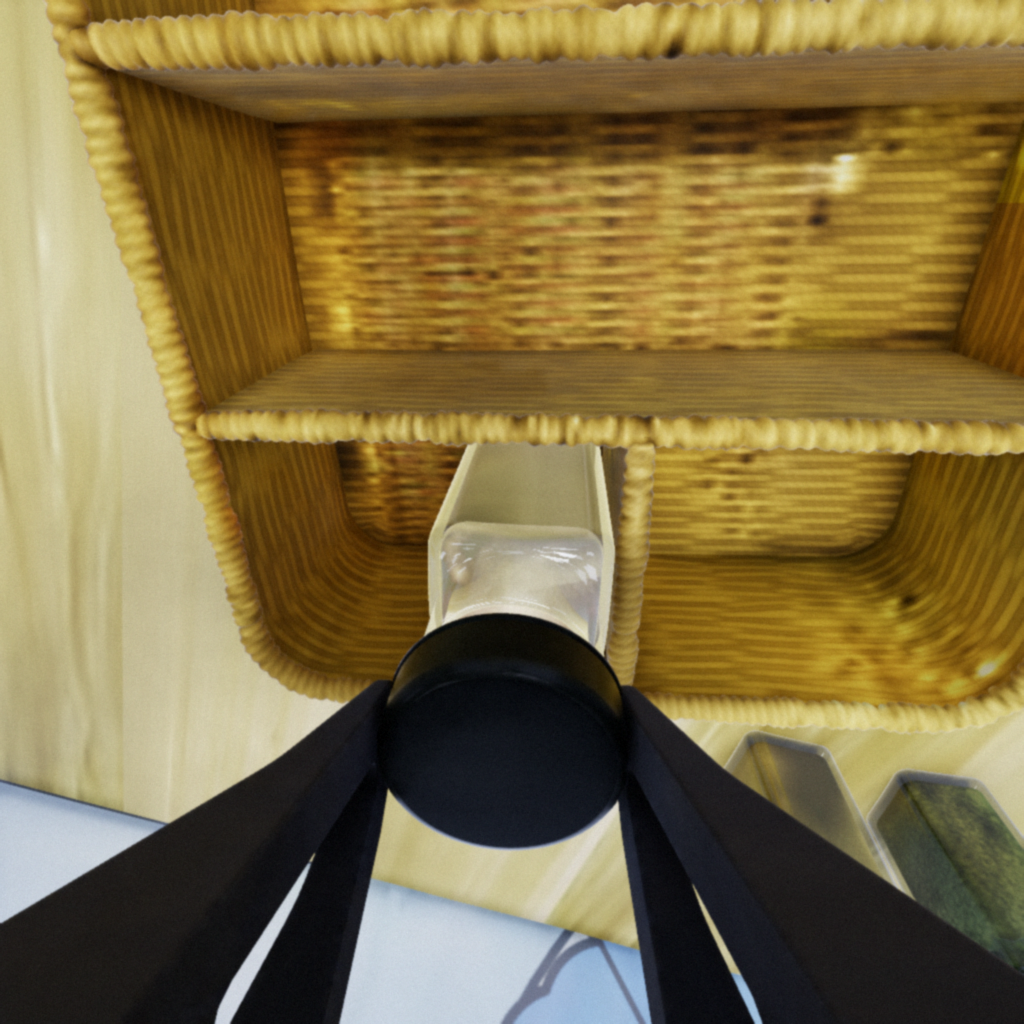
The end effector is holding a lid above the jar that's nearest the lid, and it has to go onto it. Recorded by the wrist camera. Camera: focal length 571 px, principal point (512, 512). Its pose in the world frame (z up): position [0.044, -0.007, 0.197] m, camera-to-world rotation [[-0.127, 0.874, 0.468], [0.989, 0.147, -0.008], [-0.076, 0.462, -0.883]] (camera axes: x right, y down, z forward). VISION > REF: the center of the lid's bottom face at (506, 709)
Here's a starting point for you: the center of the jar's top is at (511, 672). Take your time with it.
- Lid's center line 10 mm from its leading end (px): (502, 752)
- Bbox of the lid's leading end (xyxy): [391, 611, 624, 793]
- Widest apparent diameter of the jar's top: 187 px
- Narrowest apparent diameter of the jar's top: 140 px
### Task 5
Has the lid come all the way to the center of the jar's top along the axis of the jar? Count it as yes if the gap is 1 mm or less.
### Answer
No
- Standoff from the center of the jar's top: 10 mm
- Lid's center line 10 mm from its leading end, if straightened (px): (501, 754)
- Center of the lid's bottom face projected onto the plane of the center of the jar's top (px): (510, 673)
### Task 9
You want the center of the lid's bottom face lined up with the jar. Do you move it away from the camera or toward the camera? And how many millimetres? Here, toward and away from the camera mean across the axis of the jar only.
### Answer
0 mm
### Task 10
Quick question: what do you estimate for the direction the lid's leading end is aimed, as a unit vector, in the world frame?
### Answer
[0.06, 0.00, -1.00]
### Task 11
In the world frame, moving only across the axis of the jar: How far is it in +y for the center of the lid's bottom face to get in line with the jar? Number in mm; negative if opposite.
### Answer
0
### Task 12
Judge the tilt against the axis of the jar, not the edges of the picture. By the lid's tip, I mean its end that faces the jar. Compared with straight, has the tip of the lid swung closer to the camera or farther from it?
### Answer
farther
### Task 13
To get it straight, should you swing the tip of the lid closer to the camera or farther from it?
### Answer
closer
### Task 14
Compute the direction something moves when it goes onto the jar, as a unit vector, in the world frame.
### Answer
[0.00, 0.00, -1.00]
